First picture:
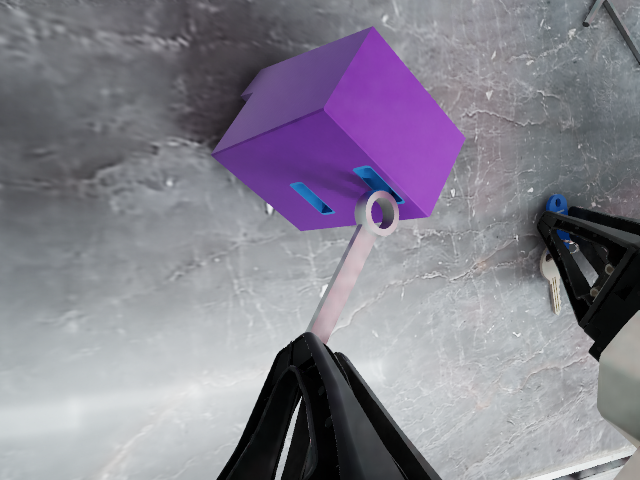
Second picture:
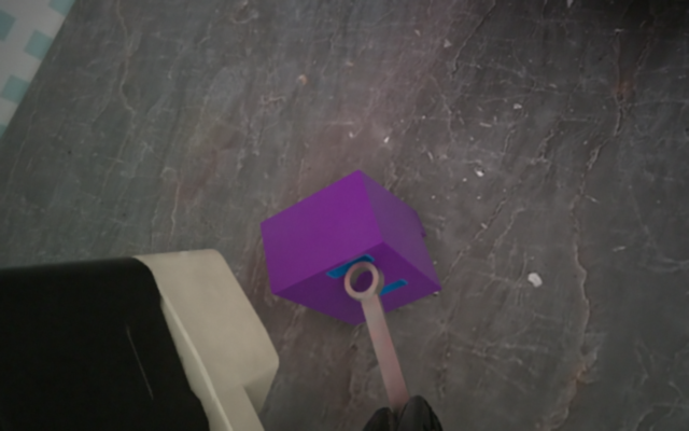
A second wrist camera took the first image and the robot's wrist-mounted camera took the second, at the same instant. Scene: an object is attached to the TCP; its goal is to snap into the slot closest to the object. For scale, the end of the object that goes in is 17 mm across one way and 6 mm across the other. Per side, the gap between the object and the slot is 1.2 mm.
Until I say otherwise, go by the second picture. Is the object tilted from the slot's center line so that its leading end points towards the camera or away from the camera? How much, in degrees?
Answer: away, 1 deg
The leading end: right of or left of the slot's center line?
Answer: right
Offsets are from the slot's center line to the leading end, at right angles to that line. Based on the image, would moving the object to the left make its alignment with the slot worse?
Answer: No
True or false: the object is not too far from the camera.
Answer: True
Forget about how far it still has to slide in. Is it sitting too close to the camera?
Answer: Yes
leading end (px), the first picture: x=386, y=195
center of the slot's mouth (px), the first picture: x=379, y=186
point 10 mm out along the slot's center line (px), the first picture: x=367, y=208
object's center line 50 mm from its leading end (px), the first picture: x=328, y=316
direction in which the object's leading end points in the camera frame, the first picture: [0.43, -0.83, 0.37]
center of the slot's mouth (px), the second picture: x=350, y=266
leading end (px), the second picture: x=359, y=264
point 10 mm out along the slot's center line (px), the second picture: x=356, y=287
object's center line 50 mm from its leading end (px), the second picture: x=394, y=378
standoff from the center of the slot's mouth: 0.7 mm
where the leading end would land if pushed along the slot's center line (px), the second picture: x=358, y=262
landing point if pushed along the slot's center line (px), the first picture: x=386, y=193
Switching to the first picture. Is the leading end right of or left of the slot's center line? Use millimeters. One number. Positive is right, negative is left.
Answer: 3.7
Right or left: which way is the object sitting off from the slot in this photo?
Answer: right
